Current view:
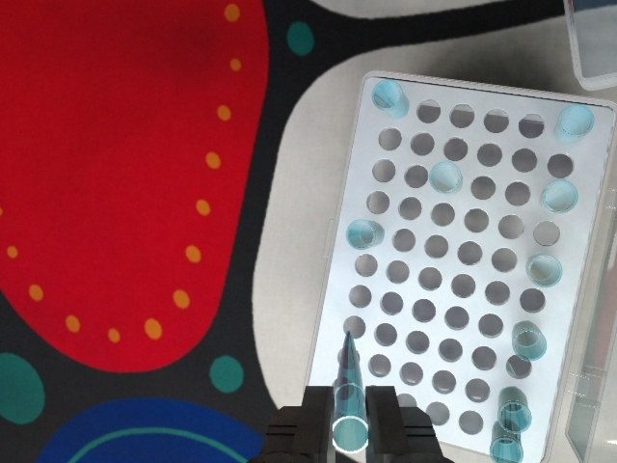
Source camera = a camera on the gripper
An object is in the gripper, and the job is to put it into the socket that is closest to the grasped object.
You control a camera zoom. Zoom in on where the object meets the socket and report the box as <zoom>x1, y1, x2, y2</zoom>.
<zoom>280, 290, 380, 390</zoom>
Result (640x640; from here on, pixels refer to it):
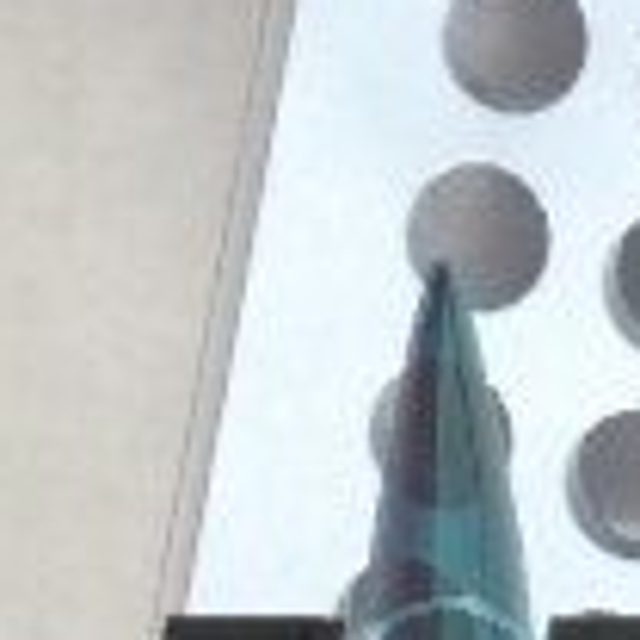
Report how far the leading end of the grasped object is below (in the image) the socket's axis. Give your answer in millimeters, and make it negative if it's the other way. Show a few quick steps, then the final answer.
Leading end at (442, 272), socket at (477, 237)
Gap along the axis ≈ 0.9 mm
Pushed straight in, it lands at (446, 268)
Its miss has a component of 33.4 px down in the image
Scale that way ≈ 19.32 px/mm
Offset = 33.4 / 19.32 = 1.7 mm
=> 1.7
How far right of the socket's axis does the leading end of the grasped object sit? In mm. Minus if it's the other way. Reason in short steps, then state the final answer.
Leading end at (442, 272), socket at (477, 237)
Gap along the axis ≈ 0.9 mm
Pushed straight in, it lands at (446, 268)
Its miss has a component of 31.1 px left
Scale that way ≈ 18.84 px/mm
Offset = 31.1 / 18.84 = 1.7 mm
=> -1.7
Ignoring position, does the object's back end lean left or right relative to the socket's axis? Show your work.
Leading end at (442, 272)
30 mm back along its center line: (446, 488)
If it were straight, that would be at (300, 386)
The difference has a component of 140.3 px right
At about 21.81 px/mm, that's 140.3 / 21.81 = 6.4 mm
Its back end leans asin(6.4 / 30) = 12° that way, so its leading end points left
=> Right
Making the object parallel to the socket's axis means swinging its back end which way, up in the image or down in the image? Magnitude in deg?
Up, 8 deg
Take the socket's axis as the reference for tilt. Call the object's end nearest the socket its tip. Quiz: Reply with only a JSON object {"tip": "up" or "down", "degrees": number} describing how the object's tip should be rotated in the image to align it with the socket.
{"tip": "down", "degrees": 8}
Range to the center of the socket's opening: 21.5 cm
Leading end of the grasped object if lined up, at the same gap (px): (474, 239)
